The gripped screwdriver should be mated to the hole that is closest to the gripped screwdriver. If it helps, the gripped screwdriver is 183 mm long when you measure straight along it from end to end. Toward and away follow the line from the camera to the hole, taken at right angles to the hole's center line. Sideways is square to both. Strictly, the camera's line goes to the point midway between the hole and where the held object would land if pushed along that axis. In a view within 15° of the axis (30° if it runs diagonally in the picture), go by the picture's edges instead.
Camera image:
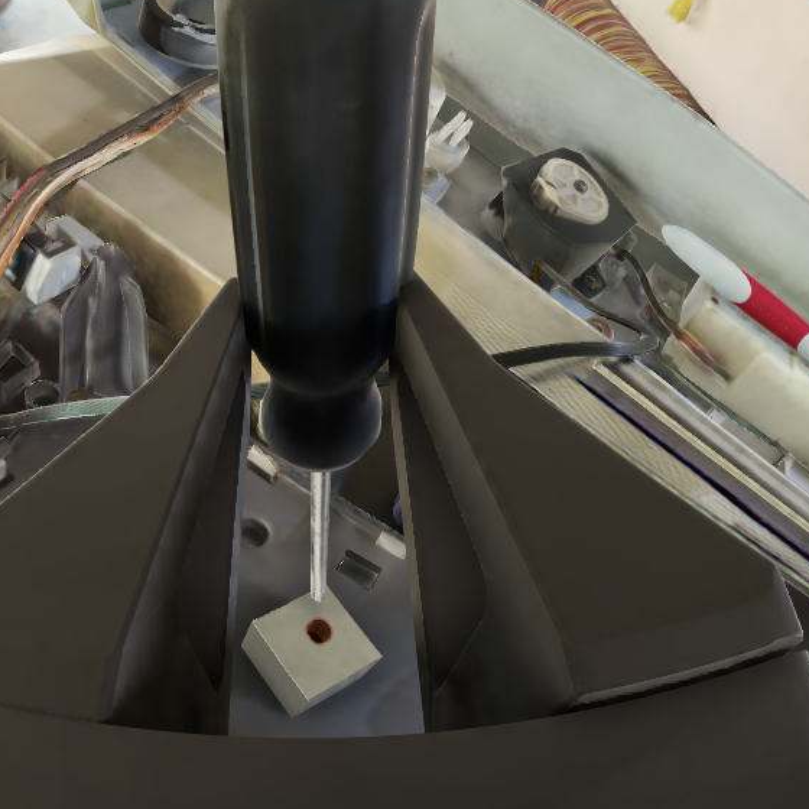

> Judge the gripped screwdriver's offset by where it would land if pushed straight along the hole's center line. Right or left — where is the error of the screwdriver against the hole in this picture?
Left

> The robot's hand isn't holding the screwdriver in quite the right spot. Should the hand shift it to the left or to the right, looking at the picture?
It should shift it to the right.

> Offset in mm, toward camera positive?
-7.7 mm

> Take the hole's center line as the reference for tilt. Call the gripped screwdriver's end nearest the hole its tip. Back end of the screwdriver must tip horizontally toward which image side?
Right

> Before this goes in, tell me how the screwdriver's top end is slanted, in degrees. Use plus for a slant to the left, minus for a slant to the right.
+11°
